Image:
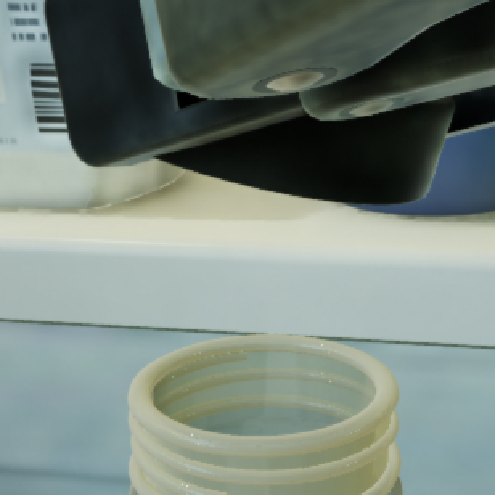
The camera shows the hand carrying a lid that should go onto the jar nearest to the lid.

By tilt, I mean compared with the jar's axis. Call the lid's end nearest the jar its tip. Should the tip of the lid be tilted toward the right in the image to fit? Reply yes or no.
yes

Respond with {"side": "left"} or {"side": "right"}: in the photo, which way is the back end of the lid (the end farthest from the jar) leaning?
{"side": "right"}

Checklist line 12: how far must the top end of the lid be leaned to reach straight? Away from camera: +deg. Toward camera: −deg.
3°

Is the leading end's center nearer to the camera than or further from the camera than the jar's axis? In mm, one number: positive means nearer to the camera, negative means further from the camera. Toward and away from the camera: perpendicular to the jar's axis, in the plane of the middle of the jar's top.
-0.1

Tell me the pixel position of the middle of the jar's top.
[264, 379]

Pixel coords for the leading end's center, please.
[257, 144]

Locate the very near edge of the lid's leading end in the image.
[256, 190]

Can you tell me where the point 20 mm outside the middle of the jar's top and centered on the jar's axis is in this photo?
[260, 259]

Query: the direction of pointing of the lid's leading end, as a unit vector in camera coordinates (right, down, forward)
[-0.24, 0.87, 0.44]

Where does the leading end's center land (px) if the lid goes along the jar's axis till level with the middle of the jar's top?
[264, 378]
